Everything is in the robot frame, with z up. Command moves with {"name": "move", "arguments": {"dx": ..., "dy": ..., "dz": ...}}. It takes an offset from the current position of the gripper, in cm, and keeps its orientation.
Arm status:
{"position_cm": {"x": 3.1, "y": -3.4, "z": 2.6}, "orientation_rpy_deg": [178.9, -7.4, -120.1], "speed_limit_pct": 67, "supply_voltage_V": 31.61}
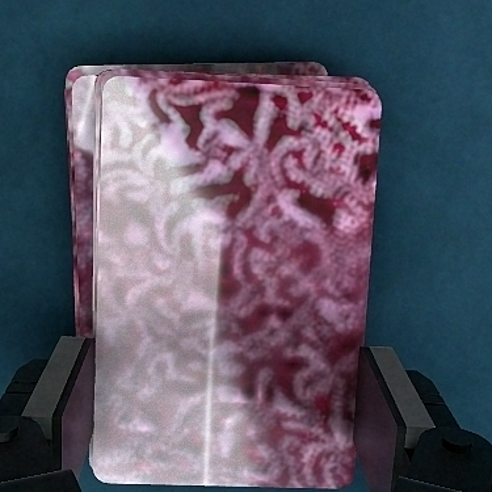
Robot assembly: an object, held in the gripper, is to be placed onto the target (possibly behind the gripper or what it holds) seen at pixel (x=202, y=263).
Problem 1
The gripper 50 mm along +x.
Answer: {"name": "move", "arguments": {"dx": 5.0, "dy": 0.0, "dz": 0.0}}
